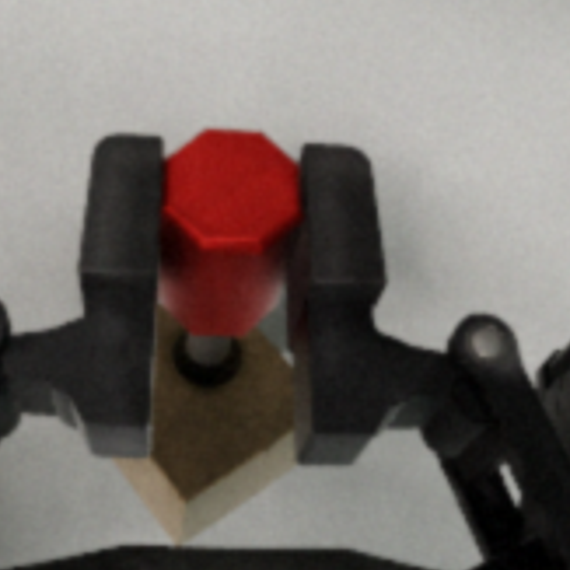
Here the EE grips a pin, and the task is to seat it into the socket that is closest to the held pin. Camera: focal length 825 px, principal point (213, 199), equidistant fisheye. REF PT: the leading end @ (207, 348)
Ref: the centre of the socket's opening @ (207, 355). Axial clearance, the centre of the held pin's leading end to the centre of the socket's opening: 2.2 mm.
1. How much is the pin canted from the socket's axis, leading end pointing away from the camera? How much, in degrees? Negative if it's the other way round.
9
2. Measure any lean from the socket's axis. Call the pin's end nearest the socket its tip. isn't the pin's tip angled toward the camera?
no
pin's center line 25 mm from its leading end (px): (216, 291)
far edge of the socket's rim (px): (212, 325)
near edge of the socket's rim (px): (202, 386)
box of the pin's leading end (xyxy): [187, 329, 227, 368]
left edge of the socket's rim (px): (172, 349)
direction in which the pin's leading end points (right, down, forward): [-0.06, 0.49, 0.87]
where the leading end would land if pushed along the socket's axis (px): (206, 354)
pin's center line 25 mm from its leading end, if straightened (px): (220, 265)
